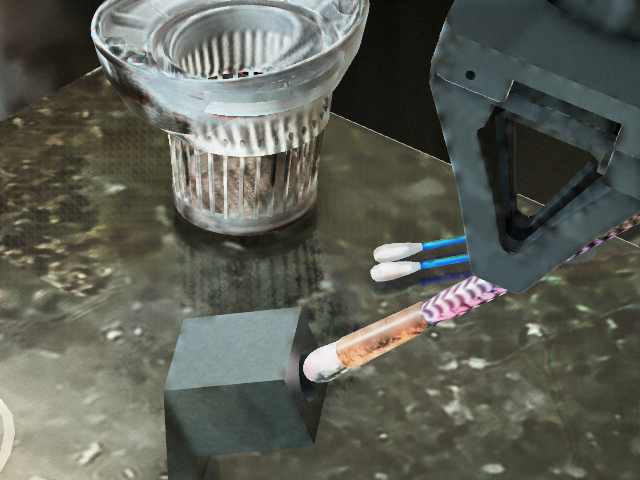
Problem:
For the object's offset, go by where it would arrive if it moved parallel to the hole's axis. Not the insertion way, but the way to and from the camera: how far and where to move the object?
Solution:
3.1 mm farther from the camera
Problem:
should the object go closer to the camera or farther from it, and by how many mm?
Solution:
farther from the camera, 3.1 mm
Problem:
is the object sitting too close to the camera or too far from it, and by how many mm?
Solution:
too close to the camera, 3.1 mm
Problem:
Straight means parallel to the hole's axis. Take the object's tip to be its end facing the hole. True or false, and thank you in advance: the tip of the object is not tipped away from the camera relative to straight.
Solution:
False
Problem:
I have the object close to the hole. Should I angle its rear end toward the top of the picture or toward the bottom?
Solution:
Bottom
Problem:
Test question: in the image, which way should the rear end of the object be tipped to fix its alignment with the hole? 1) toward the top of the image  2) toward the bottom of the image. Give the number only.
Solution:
2
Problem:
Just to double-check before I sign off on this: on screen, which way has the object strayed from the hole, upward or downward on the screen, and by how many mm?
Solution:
Upward, 0.8 mm
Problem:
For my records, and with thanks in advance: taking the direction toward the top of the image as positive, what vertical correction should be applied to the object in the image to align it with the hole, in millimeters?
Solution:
-0.8 mm
